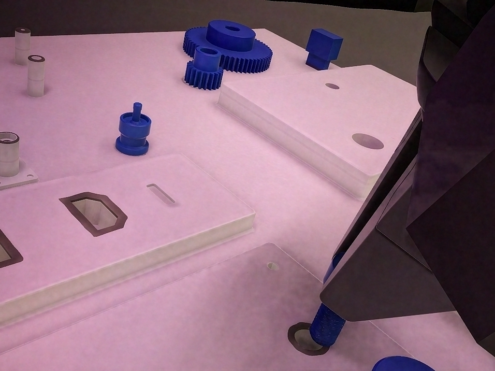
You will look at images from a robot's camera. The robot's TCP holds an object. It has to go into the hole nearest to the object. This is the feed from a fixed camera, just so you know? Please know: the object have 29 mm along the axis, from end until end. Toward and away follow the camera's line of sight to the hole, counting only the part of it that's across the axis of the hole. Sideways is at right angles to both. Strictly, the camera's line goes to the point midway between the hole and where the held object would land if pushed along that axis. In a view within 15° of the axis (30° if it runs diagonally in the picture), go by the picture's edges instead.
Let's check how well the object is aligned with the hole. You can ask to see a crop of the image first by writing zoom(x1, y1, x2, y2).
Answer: zoom(270, 271, 370, 371)
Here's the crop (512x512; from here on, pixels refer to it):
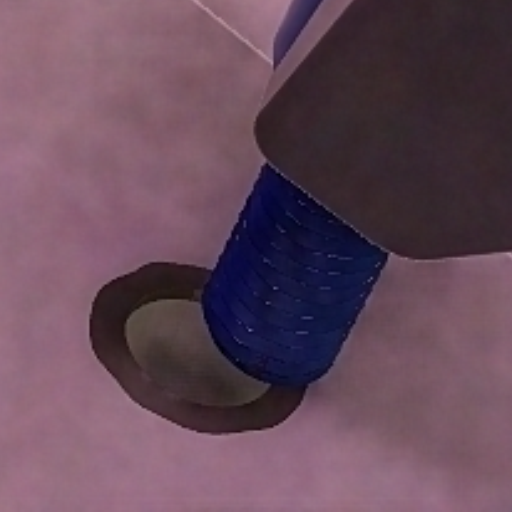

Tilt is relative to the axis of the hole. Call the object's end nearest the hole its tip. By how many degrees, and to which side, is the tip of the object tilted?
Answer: 3° to the left

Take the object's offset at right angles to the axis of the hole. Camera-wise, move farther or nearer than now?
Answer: Nearer

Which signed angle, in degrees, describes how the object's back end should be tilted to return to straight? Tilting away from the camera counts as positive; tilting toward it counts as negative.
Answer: +6°

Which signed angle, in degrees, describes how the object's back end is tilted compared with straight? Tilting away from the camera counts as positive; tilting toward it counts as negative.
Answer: -6°

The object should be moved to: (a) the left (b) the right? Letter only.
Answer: a

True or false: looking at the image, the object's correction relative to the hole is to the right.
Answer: False

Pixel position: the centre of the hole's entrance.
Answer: [200, 346]

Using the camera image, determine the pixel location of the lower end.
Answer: [267, 328]

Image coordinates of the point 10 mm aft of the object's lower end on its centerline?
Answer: [323, 218]

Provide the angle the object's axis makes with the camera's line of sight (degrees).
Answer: 42°

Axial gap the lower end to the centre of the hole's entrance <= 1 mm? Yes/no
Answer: yes

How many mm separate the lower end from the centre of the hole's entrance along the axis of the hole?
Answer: 1 mm

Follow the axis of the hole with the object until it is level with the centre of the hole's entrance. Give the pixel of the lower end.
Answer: [263, 337]
